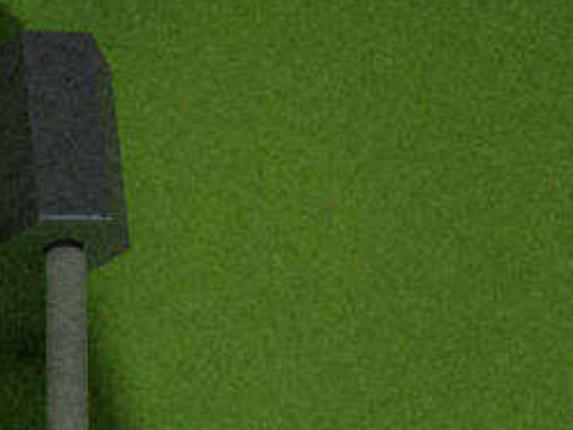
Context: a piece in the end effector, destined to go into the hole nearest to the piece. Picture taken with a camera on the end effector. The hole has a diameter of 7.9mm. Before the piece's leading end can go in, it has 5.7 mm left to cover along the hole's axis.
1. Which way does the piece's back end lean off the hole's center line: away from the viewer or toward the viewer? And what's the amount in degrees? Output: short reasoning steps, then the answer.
If it were straight, the piece would be seen about 64° from end-on
It's seen about 59° from end-on
Its back end leans 64 - 59 = 5° toward the viewer, so its leading end points away from the viewer
=> toward, 5°

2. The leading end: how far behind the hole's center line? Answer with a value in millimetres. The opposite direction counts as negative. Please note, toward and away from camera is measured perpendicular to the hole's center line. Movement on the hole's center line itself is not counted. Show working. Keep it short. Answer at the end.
Leading end at x=66, y=257, hole at x=63, y=249
Gap along the axis ≈ 5.7 mm
Pushed straight in, it lands at x=63, y=228
Its miss has a component of 20.8 px toward the viewer
Scale that way ≈ 2.49 px/mm
Offset = 20.8 / 2.49 = 8.4 mm
=> -8.4

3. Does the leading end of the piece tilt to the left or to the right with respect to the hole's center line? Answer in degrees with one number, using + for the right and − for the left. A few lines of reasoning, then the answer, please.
Leading end at x=66, y=257
30 mm back along its center line: x=67, y=407
If it were straight, that would be at x=81, y=412
The difference has a component of 13.3 px to the left
At about 5.5 px/mm, that's 13.3 / 5.5 = 2.4 mm
Its back end leans asin(2.4 / 30) = 5° that way, so its leading end points to the right
=> 5
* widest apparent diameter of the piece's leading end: 40 px
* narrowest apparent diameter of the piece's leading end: 22 px
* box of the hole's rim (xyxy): [42, 239, 83, 258]
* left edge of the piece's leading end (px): x=46, y=258
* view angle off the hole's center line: 64°
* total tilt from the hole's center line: 7°
